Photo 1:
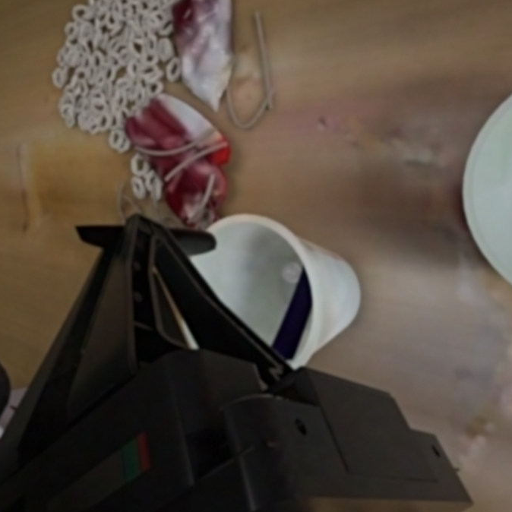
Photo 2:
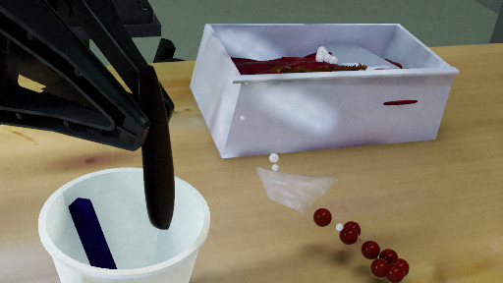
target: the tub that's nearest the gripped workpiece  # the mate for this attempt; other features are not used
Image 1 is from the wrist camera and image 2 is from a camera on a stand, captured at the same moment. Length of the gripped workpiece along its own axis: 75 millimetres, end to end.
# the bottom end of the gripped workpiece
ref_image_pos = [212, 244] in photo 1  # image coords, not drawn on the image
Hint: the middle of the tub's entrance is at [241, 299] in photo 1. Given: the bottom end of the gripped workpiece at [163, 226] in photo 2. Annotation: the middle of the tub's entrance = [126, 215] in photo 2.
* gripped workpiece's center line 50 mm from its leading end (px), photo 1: [132, 239]
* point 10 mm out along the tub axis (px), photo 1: [227, 301]
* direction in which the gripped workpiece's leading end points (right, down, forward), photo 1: [0.58, 0.09, 0.81]
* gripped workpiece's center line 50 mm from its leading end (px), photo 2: [153, 124]
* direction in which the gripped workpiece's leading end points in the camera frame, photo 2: [-0.02, 0.82, 0.57]
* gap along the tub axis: 9.8 mm
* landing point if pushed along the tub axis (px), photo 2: [162, 245]
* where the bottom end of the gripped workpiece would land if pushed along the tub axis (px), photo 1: [226, 245]

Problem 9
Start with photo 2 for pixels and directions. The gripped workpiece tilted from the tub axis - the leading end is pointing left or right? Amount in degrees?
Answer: right, 5.1 degrees

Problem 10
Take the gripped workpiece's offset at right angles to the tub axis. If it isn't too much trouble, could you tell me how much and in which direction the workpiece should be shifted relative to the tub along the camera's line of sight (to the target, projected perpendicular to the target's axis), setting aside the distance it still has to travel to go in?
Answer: 20.0 mm away from the camera

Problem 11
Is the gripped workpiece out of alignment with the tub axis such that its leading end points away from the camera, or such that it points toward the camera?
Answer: away

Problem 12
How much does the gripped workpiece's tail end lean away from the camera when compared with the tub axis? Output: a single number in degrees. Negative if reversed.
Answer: -2.3

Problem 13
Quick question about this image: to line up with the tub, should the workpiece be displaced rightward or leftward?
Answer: It should be displaced leftward.

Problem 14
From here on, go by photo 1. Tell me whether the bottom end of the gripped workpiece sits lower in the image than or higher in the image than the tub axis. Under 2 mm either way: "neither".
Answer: higher

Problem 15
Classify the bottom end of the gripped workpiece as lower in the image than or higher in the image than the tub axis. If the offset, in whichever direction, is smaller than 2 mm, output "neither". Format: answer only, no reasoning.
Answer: higher
